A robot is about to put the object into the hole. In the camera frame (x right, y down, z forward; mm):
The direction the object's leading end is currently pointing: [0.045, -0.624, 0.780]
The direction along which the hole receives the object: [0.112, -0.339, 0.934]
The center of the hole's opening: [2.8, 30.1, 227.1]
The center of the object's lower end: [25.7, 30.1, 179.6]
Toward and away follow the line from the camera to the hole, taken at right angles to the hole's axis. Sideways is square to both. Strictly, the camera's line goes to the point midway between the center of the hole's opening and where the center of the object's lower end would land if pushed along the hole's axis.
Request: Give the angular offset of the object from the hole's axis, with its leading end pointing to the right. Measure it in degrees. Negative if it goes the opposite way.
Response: -5
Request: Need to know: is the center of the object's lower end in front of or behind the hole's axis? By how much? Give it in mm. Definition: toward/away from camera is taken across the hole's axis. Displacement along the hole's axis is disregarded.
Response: 17.9 mm in front
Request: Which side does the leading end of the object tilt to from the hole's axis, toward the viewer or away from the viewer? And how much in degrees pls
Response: 18° toward
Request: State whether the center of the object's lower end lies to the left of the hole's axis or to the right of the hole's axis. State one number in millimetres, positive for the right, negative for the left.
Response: 26.6
